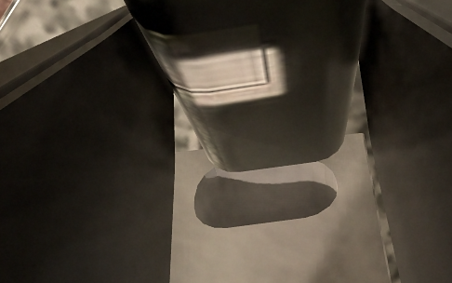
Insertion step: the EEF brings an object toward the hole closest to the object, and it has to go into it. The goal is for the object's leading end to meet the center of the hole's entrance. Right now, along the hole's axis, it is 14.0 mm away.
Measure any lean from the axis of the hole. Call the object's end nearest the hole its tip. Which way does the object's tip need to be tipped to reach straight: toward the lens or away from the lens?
Toward the lens, by 23°.

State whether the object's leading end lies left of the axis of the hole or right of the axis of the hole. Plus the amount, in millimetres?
3.3 mm right

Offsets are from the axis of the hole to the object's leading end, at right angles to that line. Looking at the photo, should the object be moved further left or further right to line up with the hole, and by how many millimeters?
Further left, 3.3 mm

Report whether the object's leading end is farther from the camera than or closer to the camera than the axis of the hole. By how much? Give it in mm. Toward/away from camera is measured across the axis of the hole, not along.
0.4 mm farther

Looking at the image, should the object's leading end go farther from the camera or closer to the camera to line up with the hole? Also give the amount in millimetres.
0.4 mm closer

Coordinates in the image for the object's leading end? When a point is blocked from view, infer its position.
(275, 135)

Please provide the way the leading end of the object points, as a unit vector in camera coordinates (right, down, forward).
[0.04, 0.22, 0.97]

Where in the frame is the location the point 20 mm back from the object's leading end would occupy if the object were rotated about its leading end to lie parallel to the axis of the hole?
(261, 41)

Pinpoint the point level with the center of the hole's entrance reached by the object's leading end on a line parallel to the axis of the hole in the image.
(282, 186)
